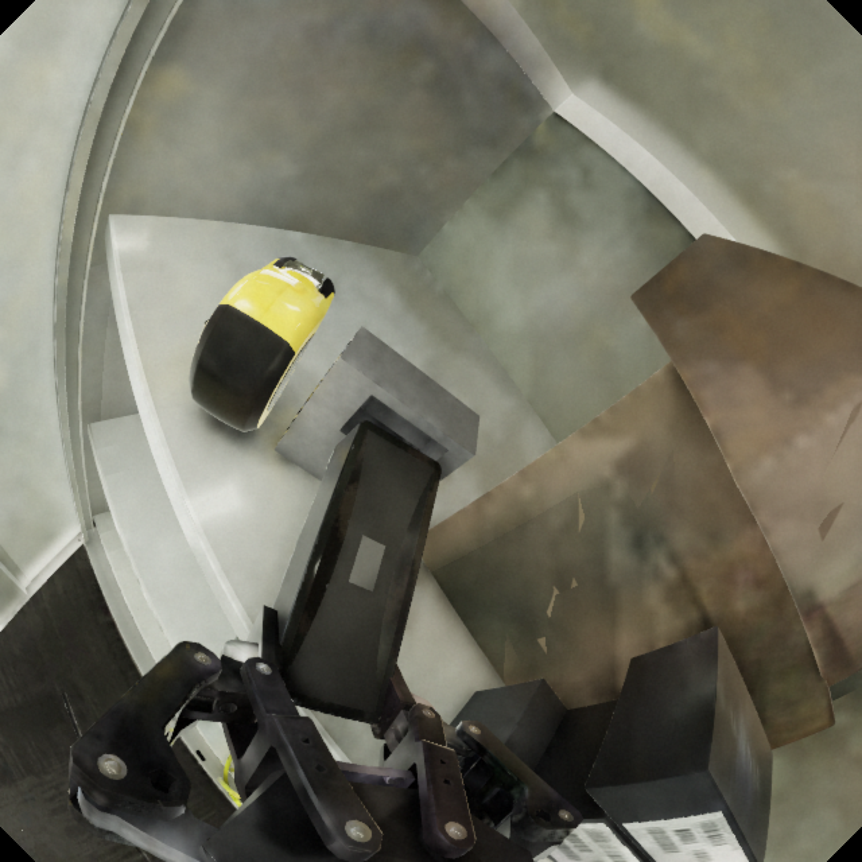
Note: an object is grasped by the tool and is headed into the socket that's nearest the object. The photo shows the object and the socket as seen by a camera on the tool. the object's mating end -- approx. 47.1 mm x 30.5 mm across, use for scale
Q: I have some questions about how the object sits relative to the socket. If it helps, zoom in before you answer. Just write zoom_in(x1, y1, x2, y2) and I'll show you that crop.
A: zoom_in(200, 350, 630, 780)
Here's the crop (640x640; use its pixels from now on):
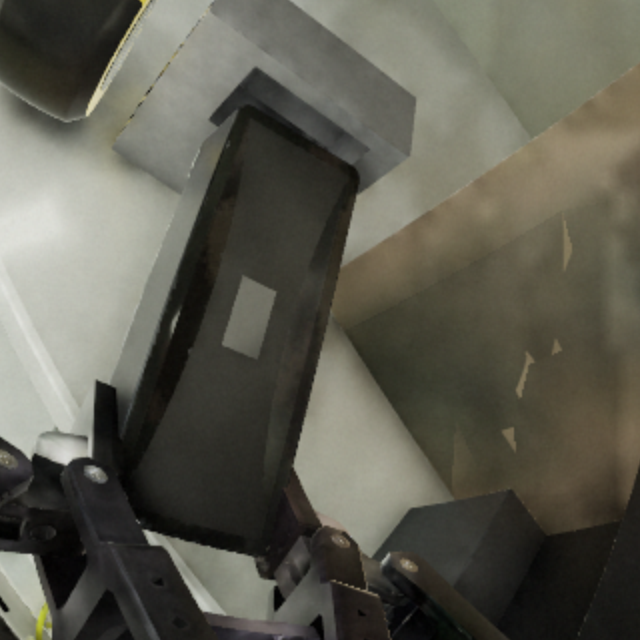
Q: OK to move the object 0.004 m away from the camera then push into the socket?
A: No. That move goes the wrong way. Tilt the object's back end 12° towards the camera, pivoting on its leading end. Move the object 0.004 m towards the camera. Then slide it straight in.
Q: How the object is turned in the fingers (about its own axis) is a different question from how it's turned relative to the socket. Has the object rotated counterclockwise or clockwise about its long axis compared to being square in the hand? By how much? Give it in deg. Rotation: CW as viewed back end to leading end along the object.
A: 1° clockwise
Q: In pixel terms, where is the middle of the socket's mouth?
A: [287, 134]
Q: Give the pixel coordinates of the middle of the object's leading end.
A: [280, 153]
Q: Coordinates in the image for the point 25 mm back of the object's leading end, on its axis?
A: [260, 217]
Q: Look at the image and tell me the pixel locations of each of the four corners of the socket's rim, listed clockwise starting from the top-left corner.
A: [254, 65], [371, 149], [316, 193], [207, 119]
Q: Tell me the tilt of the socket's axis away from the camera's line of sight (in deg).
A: 43
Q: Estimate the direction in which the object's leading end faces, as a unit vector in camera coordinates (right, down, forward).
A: [0.20, -0.76, 0.61]
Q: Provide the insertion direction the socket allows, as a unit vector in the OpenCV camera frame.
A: [0.16, -0.63, 0.76]
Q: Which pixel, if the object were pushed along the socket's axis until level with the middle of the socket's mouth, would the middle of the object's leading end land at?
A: [284, 141]
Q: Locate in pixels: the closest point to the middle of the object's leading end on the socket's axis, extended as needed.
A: [283, 146]
